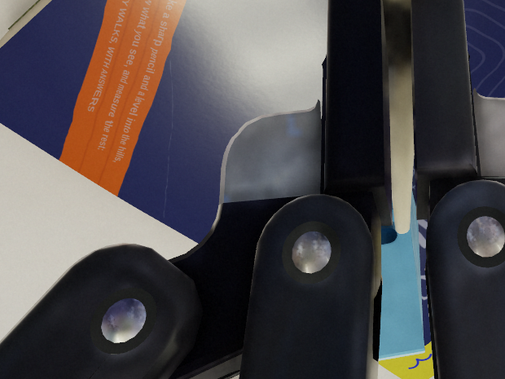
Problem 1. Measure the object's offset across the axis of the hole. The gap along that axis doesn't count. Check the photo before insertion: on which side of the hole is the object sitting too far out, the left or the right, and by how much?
The right, 6.6 mm
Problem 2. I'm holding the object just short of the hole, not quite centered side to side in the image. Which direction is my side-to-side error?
Rightward.
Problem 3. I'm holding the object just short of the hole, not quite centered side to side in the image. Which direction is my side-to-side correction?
Leftward.
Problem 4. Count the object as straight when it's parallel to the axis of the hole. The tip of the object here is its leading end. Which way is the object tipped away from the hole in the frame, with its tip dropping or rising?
dropping
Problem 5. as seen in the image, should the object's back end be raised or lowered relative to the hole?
it should be lowered.
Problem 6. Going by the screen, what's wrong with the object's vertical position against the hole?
It's low
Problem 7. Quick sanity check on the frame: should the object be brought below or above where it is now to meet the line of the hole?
Above
